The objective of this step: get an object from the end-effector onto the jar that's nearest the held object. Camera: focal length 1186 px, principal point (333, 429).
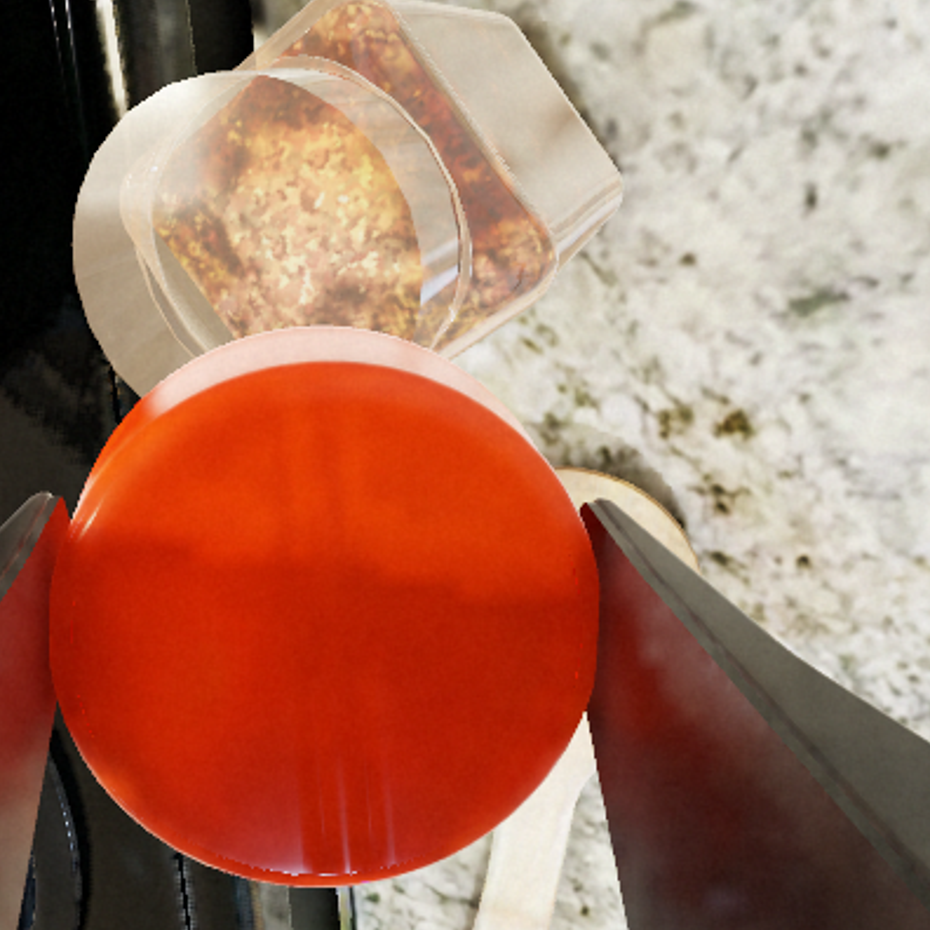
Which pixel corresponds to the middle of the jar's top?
(237, 270)
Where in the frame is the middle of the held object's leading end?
(319, 569)
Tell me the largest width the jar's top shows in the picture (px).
383
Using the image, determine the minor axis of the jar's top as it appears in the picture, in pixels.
338
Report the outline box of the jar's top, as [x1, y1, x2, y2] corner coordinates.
[71, 71, 420, 450]
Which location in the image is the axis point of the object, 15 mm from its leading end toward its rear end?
(326, 617)
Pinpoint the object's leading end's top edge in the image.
(317, 325)
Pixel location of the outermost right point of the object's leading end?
(561, 571)
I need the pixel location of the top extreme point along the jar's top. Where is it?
(233, 70)
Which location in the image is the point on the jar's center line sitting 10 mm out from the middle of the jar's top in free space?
(205, 283)
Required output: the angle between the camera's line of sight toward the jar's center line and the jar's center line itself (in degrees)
26
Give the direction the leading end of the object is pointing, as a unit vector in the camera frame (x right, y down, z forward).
[-0.06, -0.22, 0.97]
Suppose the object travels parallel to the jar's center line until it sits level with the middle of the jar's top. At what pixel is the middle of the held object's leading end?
(386, 493)
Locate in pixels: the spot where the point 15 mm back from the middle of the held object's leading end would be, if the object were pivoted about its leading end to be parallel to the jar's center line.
(269, 625)
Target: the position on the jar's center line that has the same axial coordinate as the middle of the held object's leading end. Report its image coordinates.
(143, 308)
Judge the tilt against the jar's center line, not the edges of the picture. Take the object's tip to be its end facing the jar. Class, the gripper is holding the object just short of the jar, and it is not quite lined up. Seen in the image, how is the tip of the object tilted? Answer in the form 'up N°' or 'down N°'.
down 5°
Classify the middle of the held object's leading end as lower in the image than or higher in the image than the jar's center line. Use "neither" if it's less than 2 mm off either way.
lower
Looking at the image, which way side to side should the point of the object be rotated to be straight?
Right
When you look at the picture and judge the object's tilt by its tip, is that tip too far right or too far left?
The tip is too far left.
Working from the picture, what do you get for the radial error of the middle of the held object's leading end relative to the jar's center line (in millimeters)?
36.3
